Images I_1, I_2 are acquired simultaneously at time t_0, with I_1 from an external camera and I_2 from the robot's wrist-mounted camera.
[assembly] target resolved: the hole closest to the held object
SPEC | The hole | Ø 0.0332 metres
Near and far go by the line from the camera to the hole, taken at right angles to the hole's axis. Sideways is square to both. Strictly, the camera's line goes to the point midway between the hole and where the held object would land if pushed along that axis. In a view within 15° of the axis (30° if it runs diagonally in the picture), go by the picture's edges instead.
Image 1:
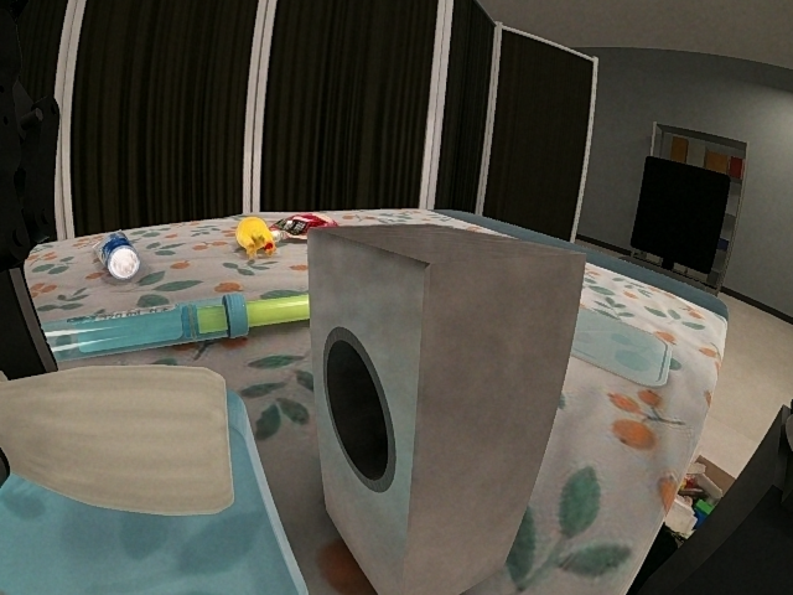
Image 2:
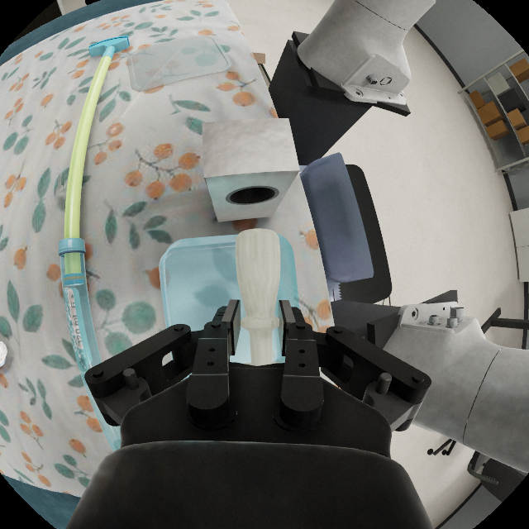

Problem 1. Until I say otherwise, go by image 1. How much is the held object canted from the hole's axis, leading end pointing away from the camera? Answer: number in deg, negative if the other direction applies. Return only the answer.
-1
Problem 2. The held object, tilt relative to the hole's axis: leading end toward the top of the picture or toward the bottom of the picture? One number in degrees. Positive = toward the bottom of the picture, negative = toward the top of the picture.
9
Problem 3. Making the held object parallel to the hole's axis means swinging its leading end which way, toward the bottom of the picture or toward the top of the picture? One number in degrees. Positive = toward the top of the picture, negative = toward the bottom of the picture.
9
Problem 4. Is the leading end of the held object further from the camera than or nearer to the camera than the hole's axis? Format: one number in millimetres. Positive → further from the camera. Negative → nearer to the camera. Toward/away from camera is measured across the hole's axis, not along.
0.2
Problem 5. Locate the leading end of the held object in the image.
(228, 440)
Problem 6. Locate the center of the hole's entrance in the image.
(352, 411)
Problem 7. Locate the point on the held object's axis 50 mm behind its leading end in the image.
(20, 427)
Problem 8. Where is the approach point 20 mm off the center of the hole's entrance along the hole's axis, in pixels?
(266, 431)
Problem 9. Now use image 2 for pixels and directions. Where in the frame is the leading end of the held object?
(257, 234)
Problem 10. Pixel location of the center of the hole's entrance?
(252, 196)
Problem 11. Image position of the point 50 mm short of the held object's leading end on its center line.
(259, 306)
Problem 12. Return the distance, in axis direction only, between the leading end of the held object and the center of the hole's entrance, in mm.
28.5 mm
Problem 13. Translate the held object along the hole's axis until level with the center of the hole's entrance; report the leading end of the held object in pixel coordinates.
(252, 196)
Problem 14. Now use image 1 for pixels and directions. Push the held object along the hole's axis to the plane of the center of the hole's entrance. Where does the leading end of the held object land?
(352, 412)
